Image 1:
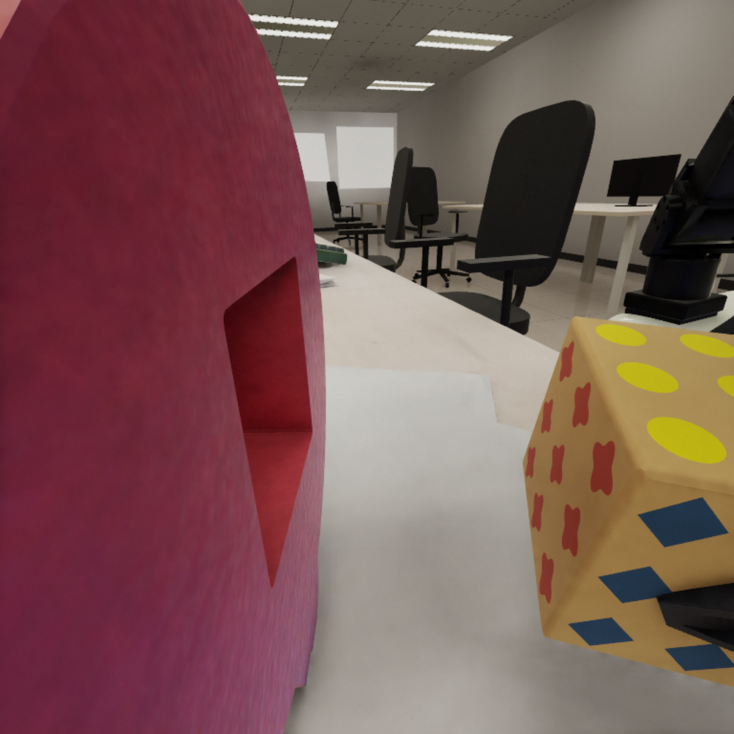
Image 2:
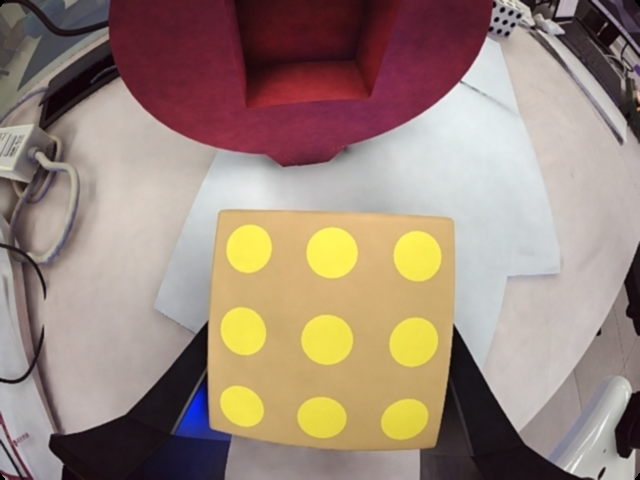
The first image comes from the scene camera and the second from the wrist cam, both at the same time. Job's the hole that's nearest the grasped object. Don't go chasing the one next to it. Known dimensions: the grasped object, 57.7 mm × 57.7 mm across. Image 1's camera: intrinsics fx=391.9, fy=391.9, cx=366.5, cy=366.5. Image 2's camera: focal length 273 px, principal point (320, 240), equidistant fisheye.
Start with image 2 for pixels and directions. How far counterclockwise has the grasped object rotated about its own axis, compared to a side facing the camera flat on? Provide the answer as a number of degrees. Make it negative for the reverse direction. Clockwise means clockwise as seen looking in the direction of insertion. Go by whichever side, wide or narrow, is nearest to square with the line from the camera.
2

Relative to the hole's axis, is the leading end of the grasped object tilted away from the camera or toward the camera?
toward

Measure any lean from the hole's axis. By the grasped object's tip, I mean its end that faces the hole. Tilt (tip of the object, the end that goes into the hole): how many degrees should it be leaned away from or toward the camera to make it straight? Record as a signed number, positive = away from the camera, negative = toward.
2°

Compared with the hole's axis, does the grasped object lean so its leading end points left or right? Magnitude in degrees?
right, 13 deg

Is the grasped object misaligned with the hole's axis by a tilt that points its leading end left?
no

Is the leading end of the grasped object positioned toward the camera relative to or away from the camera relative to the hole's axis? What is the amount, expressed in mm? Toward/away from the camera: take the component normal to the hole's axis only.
away, 18.7 mm

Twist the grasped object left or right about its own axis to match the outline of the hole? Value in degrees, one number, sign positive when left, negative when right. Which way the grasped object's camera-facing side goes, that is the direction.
-9

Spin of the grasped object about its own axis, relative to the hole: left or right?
left
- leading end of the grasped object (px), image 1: (556, 464)
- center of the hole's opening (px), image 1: (285, 396)
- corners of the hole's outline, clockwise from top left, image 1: (221, 312), (295, 255), (312, 432), (271, 592)
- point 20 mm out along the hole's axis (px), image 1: (368, 395)
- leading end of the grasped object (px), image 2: (337, 234)
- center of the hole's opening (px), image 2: (313, 51)
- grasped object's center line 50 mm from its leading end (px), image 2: (328, 385)
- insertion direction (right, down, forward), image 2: [-0.17, -0.96, 0.24]
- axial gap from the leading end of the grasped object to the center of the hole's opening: 67.5 mm
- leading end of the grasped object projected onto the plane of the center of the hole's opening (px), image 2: (307, 86)
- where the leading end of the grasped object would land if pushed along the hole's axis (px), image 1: (292, 466)

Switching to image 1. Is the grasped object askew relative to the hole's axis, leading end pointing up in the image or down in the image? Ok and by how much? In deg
up, 11 deg
